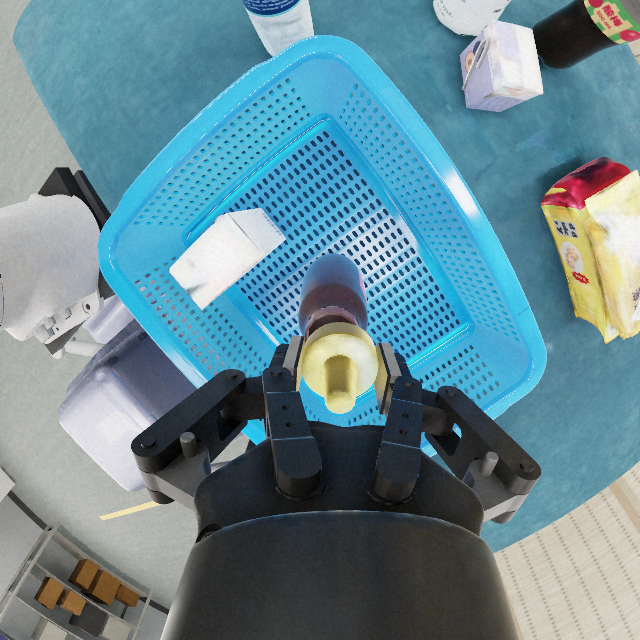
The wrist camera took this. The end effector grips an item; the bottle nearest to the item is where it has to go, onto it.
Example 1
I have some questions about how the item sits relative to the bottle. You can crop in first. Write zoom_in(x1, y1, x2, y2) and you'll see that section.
zoom_in(290, 300, 440, 450)
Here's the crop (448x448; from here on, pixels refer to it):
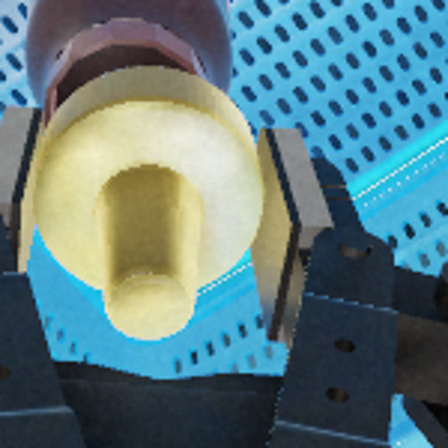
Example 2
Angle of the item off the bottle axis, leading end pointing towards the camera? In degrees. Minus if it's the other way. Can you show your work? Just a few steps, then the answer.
If it were straight, the item would be seen about 27° from end-on
It's seen about 28° from end-on
Its tail end leans 28 - 27 = 1° further from the camera, so its leading end points nearer to the camera
Answer: 1
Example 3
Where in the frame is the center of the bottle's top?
[127, 116]
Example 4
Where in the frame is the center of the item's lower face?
[147, 166]
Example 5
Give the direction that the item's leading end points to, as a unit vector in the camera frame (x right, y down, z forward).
[0.05, -0.36, 0.93]
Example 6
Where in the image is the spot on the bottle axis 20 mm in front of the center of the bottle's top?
[125, 161]
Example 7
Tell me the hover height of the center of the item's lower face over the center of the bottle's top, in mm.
19.0 mm
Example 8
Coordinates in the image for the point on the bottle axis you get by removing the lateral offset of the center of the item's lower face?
[125, 159]
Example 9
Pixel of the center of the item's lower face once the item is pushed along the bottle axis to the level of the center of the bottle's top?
[147, 123]
